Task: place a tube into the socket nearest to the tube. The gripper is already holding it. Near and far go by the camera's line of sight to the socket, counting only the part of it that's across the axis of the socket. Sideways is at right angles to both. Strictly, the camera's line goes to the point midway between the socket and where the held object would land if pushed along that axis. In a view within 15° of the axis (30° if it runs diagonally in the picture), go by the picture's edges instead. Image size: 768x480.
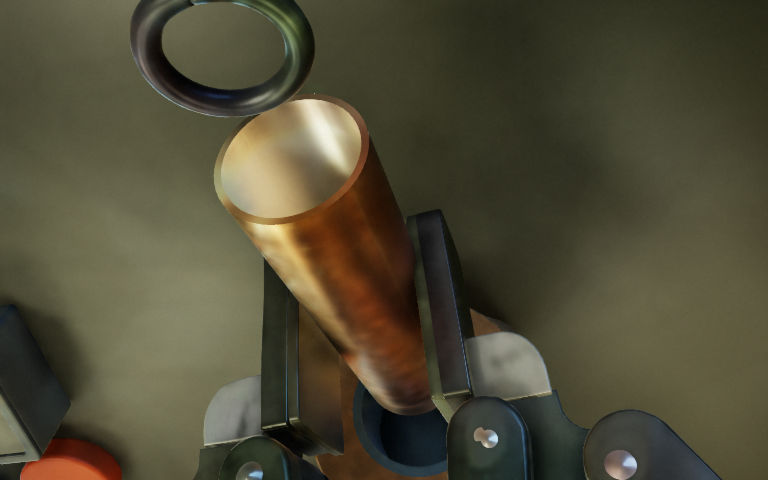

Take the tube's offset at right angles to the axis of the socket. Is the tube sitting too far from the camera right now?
Yes
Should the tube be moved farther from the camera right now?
No
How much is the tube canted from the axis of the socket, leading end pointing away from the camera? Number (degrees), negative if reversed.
-4
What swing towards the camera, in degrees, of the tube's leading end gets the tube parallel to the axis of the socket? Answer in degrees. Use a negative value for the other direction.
-4
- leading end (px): [412, 368]
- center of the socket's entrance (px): [418, 405]
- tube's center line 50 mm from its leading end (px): [354, 268]
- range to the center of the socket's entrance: 17.0 cm
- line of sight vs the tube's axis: 24°
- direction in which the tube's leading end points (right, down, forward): [0.24, 0.51, 0.82]
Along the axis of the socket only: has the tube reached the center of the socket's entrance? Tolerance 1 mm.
no
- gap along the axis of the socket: 4.7 mm
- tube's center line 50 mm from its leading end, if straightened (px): [364, 283]
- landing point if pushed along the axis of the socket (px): [415, 374]
